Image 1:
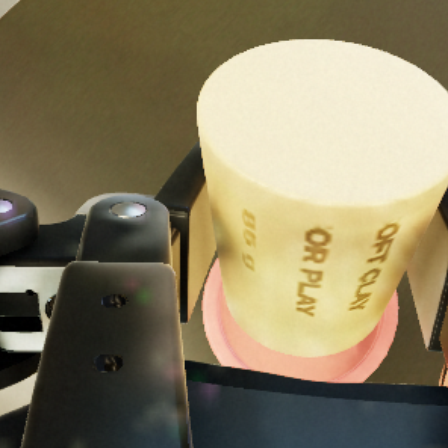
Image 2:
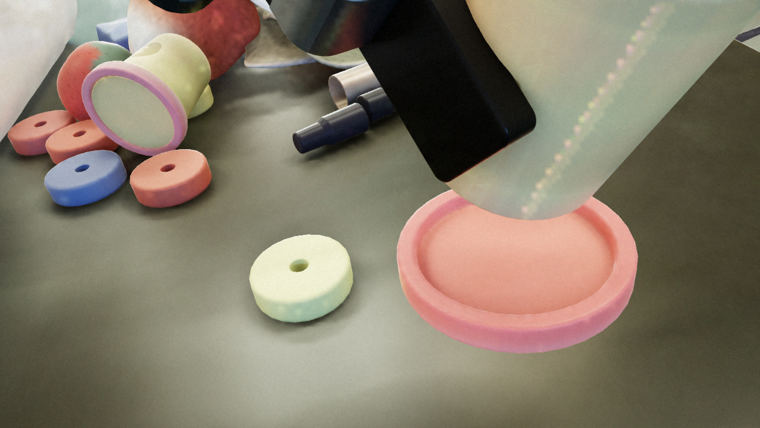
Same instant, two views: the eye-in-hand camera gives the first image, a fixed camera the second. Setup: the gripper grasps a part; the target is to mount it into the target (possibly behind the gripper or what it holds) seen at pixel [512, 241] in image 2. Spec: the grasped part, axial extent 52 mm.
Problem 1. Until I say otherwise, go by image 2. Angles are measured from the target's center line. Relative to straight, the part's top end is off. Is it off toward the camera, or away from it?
toward
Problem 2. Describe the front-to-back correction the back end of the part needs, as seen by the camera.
Leaning away from the camera
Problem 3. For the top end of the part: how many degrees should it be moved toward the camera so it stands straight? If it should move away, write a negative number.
-16°
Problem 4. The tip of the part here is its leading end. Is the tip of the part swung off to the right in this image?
No.
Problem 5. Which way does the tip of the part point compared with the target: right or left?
Left
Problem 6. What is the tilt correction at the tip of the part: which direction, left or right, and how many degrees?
Right, 17°
